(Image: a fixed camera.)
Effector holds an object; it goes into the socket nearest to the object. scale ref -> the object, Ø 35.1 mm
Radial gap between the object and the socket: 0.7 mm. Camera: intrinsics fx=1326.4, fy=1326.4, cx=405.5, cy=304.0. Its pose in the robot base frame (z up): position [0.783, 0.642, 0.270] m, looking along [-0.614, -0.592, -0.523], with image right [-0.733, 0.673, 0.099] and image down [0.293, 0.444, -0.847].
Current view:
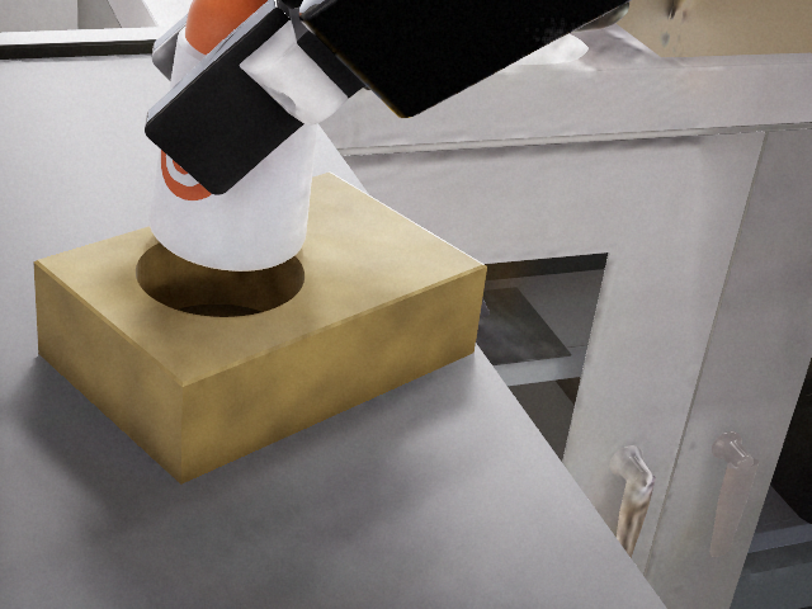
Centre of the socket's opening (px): (220, 271)
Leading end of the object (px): (226, 234)
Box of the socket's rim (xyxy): [135, 231, 304, 317]
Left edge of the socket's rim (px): (135, 268)
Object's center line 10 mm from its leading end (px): (232, 195)
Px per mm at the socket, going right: 4.6
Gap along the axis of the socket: 2.4 mm
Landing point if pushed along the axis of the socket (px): (226, 243)
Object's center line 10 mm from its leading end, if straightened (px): (228, 194)
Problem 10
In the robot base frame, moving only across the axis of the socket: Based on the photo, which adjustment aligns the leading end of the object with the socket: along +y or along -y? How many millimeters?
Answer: +y, 9.4 mm
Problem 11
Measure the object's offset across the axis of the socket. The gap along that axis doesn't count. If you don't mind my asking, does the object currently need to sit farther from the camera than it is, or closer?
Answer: closer
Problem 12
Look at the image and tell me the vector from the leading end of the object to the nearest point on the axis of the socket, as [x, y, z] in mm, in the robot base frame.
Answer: [8.2, 9.4, 0.0]
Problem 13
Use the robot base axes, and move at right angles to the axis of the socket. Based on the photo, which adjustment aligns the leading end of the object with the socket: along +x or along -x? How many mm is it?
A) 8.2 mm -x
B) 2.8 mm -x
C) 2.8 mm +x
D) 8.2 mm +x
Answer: D
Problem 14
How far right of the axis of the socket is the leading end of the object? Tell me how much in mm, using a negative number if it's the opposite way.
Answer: 1.0
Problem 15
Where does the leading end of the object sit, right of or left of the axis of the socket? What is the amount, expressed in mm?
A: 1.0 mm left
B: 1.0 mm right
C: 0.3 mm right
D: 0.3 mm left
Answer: B
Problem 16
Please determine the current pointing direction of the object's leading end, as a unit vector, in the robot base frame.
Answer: [0.06, -0.06, -1.00]
